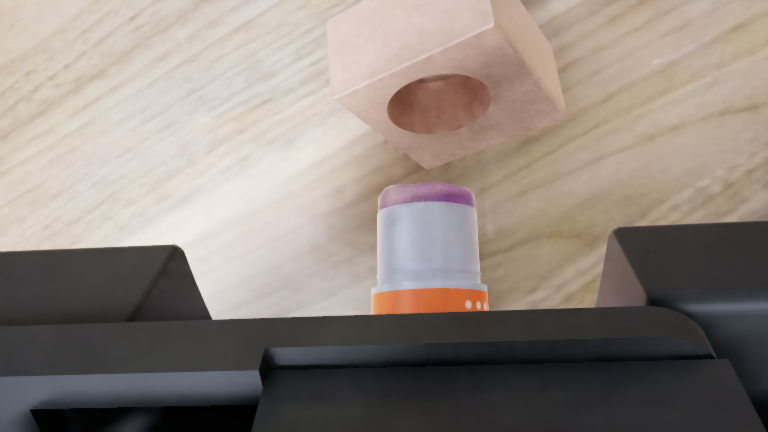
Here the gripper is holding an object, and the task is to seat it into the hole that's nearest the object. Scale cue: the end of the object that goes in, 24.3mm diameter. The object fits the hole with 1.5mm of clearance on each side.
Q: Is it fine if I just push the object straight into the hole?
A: Not yet. Tilt the object's tail end 5° right and 12° closer to the camera, pivoting on its leading end. Move the object 6 mm right. Then push it straight in.
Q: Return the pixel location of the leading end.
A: (425, 190)
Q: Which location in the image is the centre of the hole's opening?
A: (439, 105)
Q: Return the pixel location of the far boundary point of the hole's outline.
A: (442, 133)
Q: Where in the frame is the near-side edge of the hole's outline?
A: (435, 74)
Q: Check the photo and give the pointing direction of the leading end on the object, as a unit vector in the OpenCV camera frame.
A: [-0.02, -0.98, 0.22]
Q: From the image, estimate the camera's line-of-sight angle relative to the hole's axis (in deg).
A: 57°
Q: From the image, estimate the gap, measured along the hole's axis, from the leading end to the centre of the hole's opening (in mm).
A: 24 mm
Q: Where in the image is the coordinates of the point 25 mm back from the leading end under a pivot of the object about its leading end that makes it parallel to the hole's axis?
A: (437, 286)
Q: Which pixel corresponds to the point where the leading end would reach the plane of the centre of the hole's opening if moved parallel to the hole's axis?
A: (415, 107)
